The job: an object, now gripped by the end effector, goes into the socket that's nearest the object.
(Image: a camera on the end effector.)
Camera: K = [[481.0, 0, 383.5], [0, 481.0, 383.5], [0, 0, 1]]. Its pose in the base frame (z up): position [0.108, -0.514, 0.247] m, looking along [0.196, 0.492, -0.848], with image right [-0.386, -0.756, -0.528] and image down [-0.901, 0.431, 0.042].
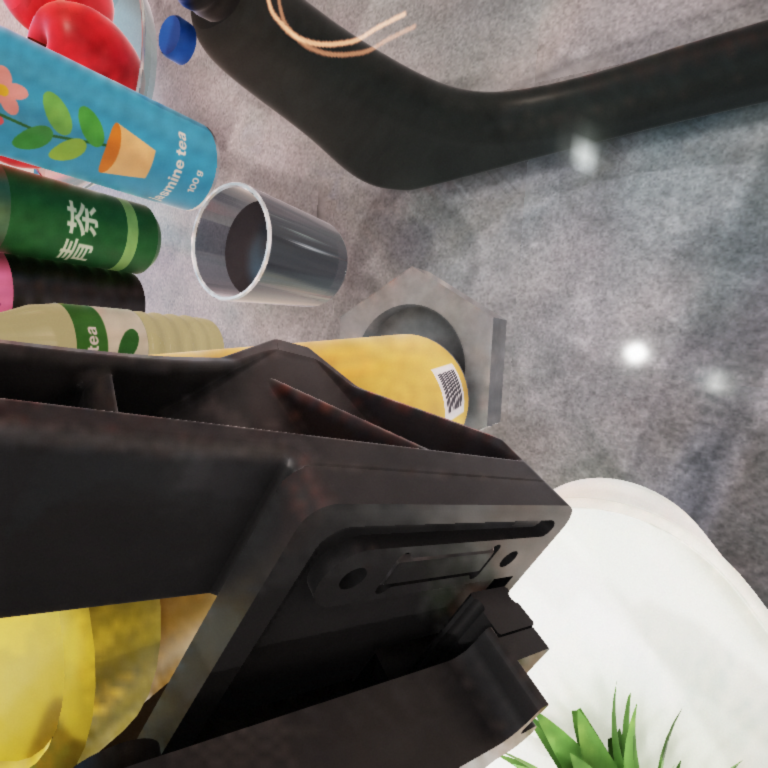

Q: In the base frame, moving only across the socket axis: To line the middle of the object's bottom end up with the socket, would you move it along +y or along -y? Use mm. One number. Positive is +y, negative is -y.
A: -4
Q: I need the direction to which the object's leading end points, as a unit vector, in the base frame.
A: [0.13, 0.08, -0.99]
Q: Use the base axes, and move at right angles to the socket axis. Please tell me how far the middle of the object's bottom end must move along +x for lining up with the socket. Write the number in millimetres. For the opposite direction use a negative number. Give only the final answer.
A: 16
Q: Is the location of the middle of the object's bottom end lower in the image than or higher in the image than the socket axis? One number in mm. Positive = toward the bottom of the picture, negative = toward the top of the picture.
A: 16
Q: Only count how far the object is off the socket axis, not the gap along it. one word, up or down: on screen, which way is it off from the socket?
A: down
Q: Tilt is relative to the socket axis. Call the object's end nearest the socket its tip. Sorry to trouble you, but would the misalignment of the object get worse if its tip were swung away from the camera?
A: Yes
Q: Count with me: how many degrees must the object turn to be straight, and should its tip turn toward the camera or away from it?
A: 7 degrees, toward the camera.
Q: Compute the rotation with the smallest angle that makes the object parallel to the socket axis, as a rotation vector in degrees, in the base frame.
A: [-5, 8, 0]
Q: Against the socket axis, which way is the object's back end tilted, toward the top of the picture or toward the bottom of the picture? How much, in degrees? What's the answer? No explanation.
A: Down, 5°
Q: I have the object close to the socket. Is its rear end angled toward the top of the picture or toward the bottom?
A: Bottom
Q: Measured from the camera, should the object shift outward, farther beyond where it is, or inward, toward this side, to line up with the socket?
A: Outward
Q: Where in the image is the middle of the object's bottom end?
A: (408, 396)
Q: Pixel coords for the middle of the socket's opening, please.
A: (406, 366)
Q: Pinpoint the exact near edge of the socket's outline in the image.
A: (464, 361)
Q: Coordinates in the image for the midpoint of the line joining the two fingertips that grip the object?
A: (240, 441)
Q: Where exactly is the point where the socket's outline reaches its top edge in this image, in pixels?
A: (401, 304)
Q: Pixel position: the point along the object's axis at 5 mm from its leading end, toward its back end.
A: (404, 398)
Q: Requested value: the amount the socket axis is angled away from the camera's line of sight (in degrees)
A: 29°
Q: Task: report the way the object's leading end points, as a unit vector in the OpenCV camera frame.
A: [0.41, -0.12, 0.91]
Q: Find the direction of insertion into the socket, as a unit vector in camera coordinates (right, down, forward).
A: [0.53, -0.04, 0.85]
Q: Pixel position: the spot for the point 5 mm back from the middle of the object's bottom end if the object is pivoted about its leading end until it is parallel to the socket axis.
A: (403, 397)
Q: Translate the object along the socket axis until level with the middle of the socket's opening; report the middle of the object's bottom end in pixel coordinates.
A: (413, 396)
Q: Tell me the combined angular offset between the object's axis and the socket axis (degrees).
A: 9°
